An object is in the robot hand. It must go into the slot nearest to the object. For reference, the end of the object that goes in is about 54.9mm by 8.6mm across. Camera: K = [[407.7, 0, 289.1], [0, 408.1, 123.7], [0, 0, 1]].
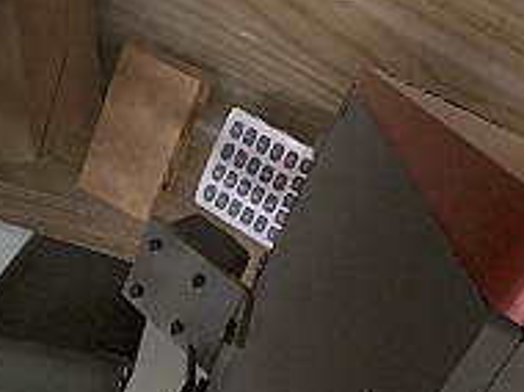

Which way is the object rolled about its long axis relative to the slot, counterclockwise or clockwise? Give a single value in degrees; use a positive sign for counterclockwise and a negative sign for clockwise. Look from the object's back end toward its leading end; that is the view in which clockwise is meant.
-1
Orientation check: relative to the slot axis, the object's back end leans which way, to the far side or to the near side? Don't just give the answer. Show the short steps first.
If it were straight, the object would be seen about 78° from end-on
It's seen about 69° from end-on
Its back end leans 78 - 69 = 9° to the near side, so its leading end points to the far side
Final answer: Near side
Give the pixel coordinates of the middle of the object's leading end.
(213, 153)
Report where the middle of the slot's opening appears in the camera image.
(181, 147)
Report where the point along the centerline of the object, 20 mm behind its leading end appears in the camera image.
(246, 172)
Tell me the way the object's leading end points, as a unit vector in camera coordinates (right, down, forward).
[-0.86, -0.46, 0.24]
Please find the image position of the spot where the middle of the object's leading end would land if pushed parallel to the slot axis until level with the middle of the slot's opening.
(178, 135)
